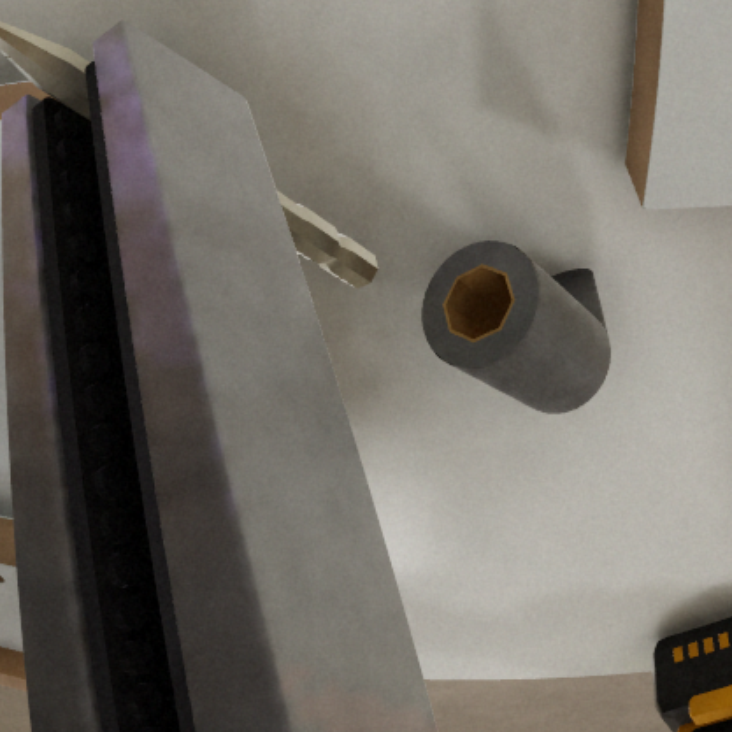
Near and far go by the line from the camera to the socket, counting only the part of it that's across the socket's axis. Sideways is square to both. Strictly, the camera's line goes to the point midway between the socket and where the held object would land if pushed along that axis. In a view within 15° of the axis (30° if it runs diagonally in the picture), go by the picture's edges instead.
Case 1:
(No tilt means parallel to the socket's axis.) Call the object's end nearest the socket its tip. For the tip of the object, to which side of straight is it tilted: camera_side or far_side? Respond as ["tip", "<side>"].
["tip", "far_side"]
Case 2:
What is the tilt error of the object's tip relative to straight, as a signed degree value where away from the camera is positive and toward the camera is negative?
+4°
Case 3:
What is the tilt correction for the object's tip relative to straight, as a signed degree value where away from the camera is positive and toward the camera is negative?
-4°
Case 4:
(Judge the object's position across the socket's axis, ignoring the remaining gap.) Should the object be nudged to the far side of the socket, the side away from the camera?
No
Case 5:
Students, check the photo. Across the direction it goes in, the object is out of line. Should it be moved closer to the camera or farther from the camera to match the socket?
Closer
